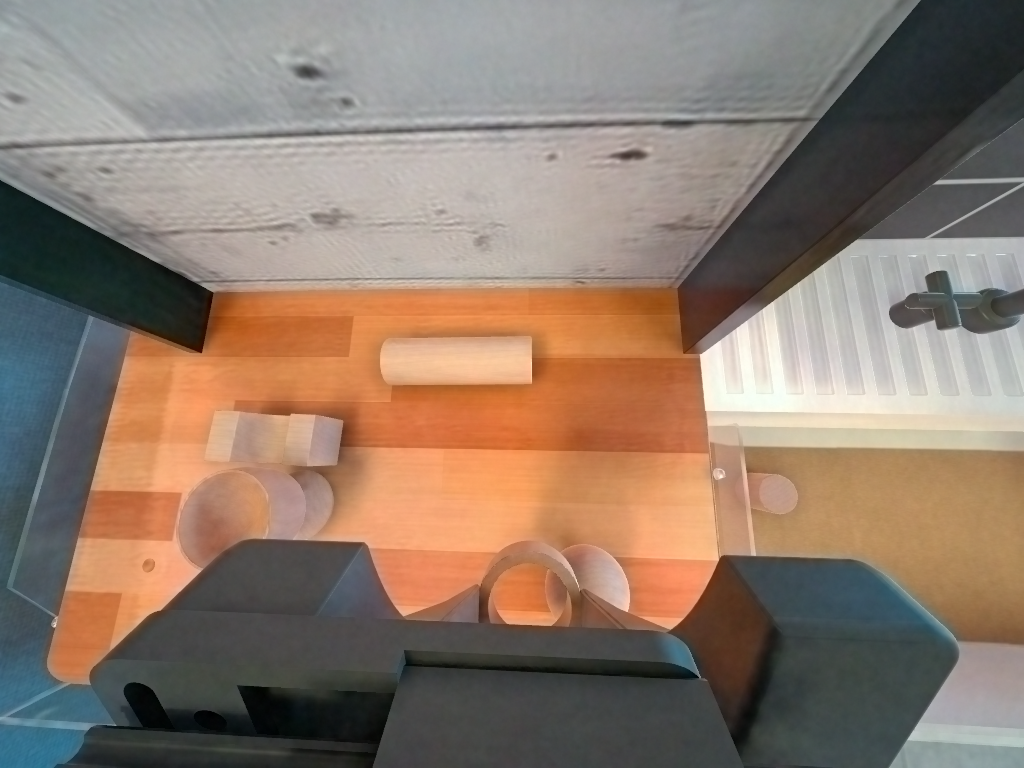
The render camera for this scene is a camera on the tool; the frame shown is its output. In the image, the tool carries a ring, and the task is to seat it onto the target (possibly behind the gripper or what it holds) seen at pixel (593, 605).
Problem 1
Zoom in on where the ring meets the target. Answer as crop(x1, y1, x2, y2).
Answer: crop(440, 450, 670, 680)
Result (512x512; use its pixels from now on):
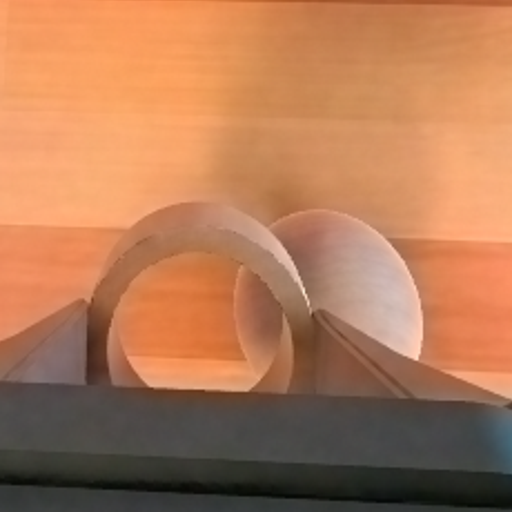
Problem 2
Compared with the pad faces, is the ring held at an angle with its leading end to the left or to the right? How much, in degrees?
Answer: 0°
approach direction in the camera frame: [0.06, 0.21, 0.98]
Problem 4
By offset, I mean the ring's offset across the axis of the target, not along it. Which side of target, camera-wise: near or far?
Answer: Near.
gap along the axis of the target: 8 mm
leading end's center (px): x=199, y=314
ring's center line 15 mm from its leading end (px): x=199, y=350
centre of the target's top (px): x=341, y=346
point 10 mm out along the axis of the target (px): x=350, y=369
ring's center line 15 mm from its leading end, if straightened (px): x=198, y=346
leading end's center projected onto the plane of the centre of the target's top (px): x=199, y=300
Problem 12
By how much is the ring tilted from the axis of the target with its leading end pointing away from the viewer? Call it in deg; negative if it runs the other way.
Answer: -2
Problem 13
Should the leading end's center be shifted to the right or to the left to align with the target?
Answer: right
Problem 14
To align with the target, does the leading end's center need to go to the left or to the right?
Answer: right
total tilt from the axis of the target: 2°
